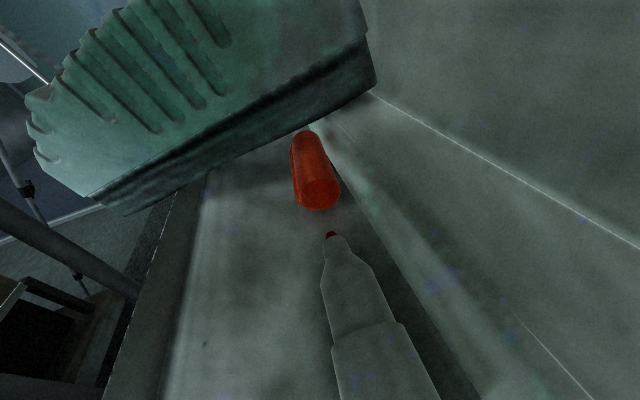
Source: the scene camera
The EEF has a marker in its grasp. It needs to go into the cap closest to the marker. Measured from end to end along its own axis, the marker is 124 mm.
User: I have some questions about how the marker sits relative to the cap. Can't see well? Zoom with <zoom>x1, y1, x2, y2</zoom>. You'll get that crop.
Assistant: <zoom>240, 150, 410, 320</zoom>
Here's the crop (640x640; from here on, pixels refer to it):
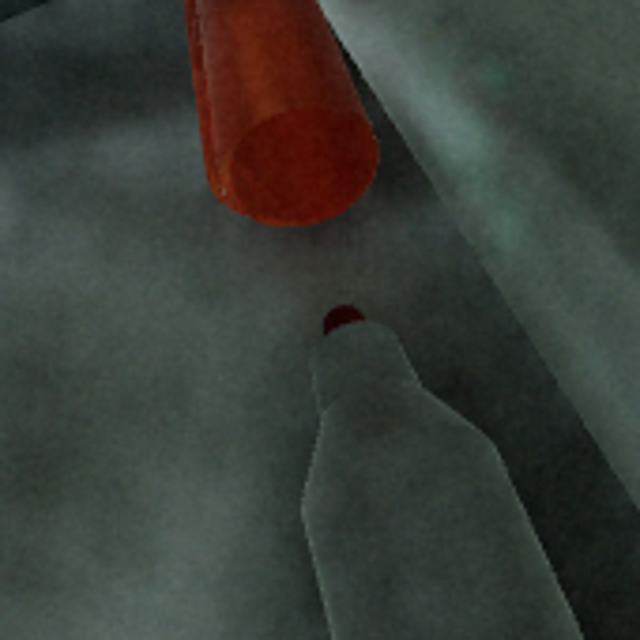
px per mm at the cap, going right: 10.2
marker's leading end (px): [339, 312]
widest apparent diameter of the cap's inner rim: 142 px
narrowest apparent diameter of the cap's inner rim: 109 px
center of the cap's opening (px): [300, 167]
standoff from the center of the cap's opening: 0.019 m
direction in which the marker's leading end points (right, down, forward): [-0.22, -0.63, 0.75]
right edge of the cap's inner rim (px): [369, 148]

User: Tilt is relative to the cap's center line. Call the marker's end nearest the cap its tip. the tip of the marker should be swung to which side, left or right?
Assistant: right
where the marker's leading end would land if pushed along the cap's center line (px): [301, 170]
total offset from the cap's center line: 0.000 m
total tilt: 3 deg
